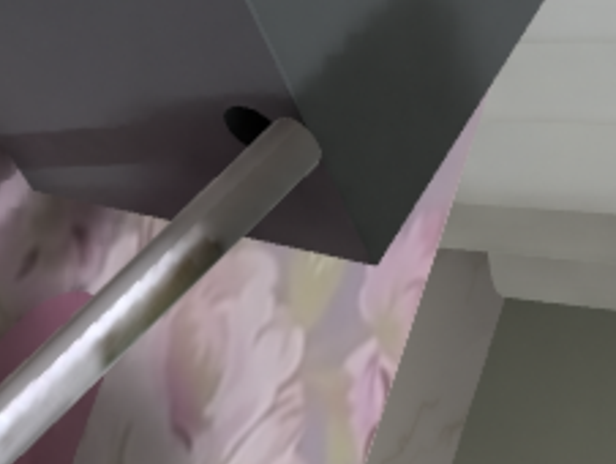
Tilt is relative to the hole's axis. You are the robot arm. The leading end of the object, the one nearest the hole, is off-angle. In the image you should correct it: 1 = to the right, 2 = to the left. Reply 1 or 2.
2

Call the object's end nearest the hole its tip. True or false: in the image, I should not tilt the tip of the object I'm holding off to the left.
False

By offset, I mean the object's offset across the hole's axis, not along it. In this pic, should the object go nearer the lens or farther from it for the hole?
Farther

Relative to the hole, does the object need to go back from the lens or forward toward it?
Back from the lens, 8 mm.

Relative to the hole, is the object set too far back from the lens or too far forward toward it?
Too far forward toward the lens, 8 mm.

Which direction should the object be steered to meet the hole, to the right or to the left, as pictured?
It should be steered to the left.

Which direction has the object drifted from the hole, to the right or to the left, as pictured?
It has drifted to the right.
